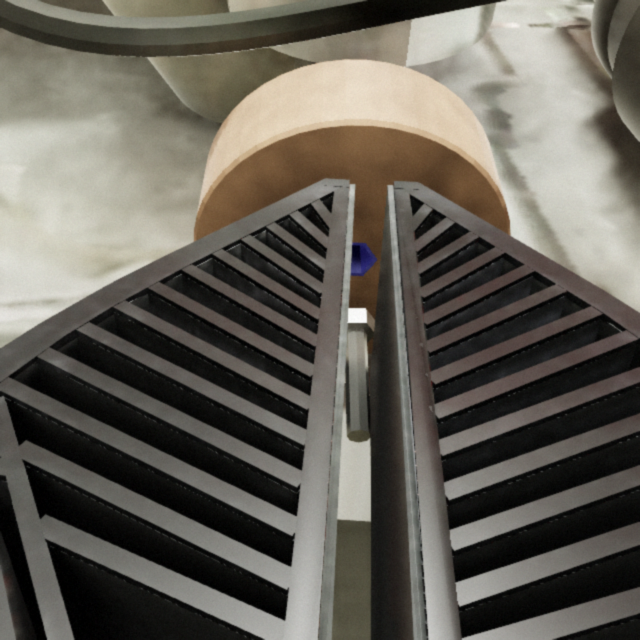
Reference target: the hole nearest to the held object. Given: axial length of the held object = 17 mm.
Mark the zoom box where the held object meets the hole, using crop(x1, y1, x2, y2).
crop(210, 170, 520, 480)
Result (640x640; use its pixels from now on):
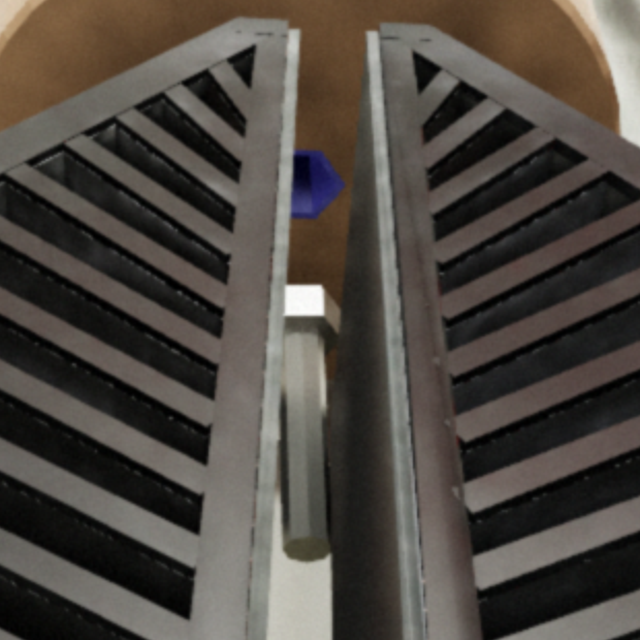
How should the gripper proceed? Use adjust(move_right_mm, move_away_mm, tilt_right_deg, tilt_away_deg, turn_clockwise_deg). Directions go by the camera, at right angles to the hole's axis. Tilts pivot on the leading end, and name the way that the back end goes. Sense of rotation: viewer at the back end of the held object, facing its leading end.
adjust(-0.2, 0.0, 0, -1, 0)
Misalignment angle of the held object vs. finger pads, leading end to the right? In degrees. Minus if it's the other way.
-4
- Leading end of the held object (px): [299, 309]
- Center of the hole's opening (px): [291, 184]
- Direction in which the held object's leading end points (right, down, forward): [0.00, -0.77, 0.64]
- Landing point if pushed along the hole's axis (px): [294, 184]
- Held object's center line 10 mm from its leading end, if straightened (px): [303, 440]
